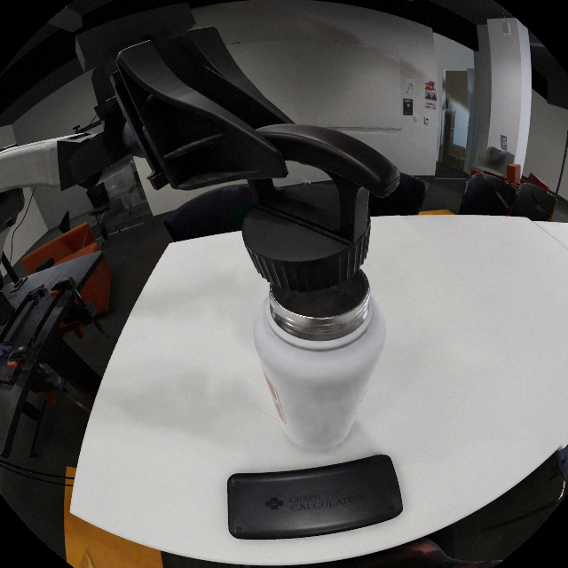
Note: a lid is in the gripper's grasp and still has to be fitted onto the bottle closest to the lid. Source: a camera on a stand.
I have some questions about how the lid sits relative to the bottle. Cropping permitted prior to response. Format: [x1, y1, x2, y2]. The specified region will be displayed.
[190, 50, 490, 350]
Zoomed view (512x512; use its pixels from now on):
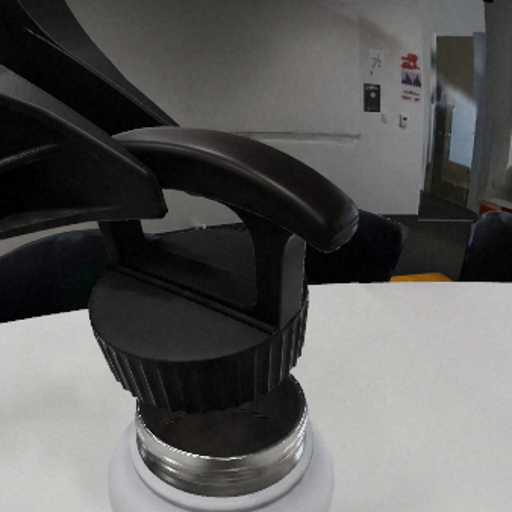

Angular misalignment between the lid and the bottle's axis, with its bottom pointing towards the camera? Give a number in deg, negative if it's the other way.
-12

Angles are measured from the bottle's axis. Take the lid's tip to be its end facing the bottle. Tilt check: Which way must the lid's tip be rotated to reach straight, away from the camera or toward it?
The tip must be rotated 12° toward the camera.

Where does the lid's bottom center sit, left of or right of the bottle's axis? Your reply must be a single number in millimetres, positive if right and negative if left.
-5.0

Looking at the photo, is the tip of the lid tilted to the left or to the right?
To the right.

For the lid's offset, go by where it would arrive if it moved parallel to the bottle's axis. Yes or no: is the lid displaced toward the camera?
No

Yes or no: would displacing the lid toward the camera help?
Yes

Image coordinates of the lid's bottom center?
(204, 334)

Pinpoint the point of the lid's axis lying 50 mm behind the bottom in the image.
(180, 199)

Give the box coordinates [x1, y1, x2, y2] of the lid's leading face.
[107, 277, 304, 414]

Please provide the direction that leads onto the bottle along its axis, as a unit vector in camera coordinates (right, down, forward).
[0.10, 0.77, 0.63]

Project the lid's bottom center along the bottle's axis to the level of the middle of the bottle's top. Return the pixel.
(205, 369)
